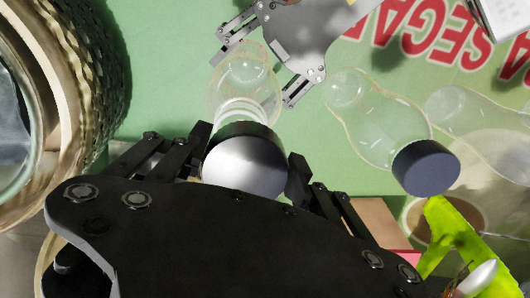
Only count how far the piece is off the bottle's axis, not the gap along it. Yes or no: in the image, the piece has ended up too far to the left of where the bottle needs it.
No

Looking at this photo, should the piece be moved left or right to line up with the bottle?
It should be moved left.

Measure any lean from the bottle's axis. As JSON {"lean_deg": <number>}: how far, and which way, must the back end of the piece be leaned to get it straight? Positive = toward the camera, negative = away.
{"lean_deg": -5}

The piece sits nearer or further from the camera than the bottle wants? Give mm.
Nearer, 4.1 mm.
